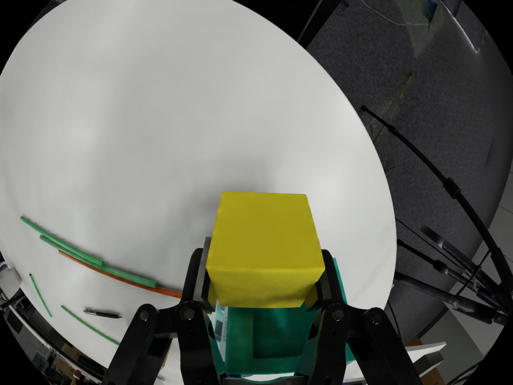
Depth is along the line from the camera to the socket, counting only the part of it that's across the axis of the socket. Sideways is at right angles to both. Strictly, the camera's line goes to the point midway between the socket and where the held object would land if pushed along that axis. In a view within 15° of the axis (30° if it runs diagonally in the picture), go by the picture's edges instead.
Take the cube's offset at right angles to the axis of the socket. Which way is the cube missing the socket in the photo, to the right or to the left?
It's missing it to the left.
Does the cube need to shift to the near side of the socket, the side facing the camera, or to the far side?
near
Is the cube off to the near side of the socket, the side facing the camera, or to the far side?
far
